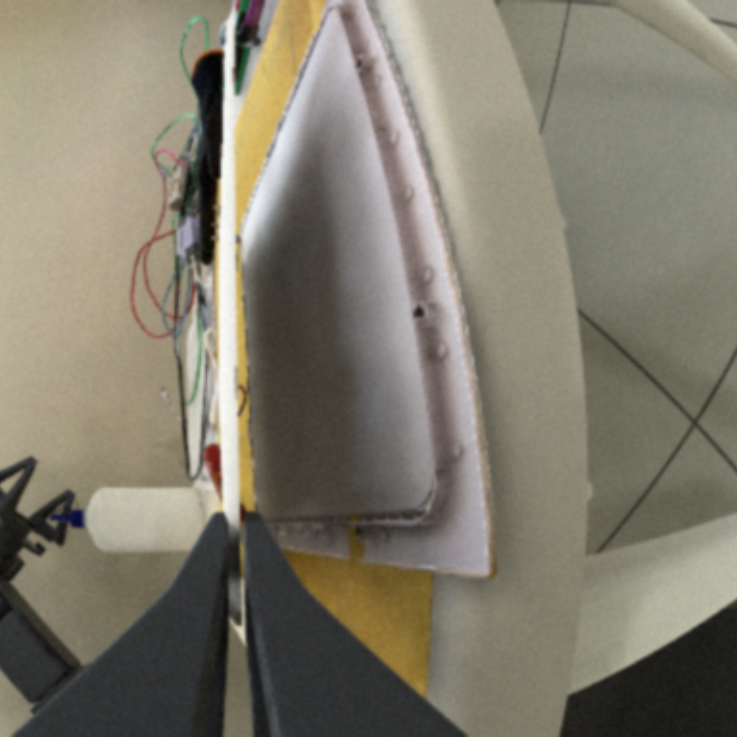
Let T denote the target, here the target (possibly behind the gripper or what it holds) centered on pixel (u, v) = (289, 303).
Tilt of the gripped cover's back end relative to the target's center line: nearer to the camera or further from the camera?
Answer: further

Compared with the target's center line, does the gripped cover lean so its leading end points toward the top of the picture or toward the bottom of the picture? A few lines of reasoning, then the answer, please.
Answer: Leading end at [235, 345]
10 mm back along its center line: [211, 346]
If it were straight, that would be at [211, 345]
The difference has a component of 0.8 px toward the bottom of the picture
At about 2.4 px/mm, that's 0.8 / 2.4 = 0.3 mm
Its back end leans asin(0.3 / 10) = 2° that way, so its leading end points toward the top of the picture
Final answer: up

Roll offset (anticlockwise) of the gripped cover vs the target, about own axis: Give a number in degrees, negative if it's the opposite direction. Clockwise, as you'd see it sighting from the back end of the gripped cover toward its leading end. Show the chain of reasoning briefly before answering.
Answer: Across its leading end, its midline runs from [234, 159] to [238, 598]
Matched to the target, that would run from [234, 156] to [238, 597]
So it's rolled about 1° anticlockwise
Final answer: 1
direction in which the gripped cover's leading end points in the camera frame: [1.00, -0.01, 0.03]
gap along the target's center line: 26.5 mm
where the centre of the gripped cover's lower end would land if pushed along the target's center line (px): [295, 346]
